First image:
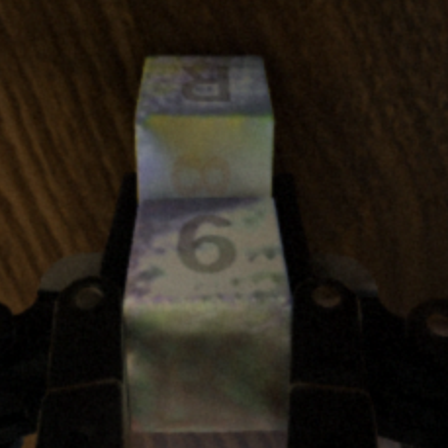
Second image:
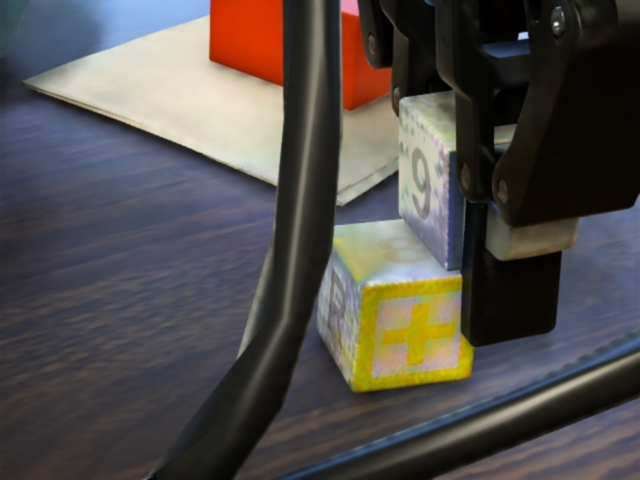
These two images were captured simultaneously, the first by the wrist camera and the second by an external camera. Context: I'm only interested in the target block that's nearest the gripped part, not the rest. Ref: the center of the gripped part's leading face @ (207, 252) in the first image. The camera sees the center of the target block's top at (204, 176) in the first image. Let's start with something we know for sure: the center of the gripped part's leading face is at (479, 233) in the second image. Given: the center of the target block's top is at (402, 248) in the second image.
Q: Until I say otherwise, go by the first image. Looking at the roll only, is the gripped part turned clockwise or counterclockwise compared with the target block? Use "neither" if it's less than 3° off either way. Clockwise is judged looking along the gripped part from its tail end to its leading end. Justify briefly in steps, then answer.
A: Across its leading end, its midline runs from (141, 253) to (273, 251)
Matched to the target block, that would run from (141, 252) to (273, 252)
So it's rolled about 1° counterclockwise
Final answer: neither
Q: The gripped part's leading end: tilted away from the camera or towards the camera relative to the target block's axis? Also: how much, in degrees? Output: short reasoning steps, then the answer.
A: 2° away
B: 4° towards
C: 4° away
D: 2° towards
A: Leading end at (207, 252)
30 mm back along its center line: (208, 368)
If it were straight, that would be at (209, 377)
The difference has a component of 8.7 px towards the camera
At about 4.09 px/mm, that's 8.7 / 4.09 = 2.1 mm
Its tail end leans asin(2.1 / 30) = 4° that way, so its leading end points away from the camera
Final answer: C
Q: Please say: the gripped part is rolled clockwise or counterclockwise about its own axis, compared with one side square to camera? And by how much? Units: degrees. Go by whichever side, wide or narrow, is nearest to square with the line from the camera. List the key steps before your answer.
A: Across its leading end, its midline runs from (141, 253) to (273, 251)
Square to the camera, that would run from (141, 253) to (273, 252)
So it's rolled about 1° counterclockwise
Final answer: counterclockwise, 1°
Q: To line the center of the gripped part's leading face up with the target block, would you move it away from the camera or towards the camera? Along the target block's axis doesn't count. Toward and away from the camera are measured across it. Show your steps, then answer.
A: The first image: leading end at (207, 252), target block at (204, 176)
The second image: leading end at (479, 233), target block at (402, 248)
Let g be the gap along the axis, d the offset away from the first image's camera, and s the offset to the right in the first image
s ≈ 0.4 mm
In the first image it looks 16.2 mm out along the axis: 0.61 g + 0.8 d = 16.2
In the second image it looks 5.0 mm out along the axis: 0.88 g + 0.18 d + 0.43 s = 5.0
Solving: g = 1.6 mm, d = 19.0 mm
Final answer: towards
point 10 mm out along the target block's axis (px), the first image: (204, 208)
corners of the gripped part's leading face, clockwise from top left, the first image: (138, 195), (274, 194), (272, 306), (144, 308)
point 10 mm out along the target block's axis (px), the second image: (405, 209)
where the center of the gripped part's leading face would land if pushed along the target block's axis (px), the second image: (479, 239)
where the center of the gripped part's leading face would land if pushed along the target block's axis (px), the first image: (207, 247)
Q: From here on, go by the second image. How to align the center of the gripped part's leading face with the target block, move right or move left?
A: left
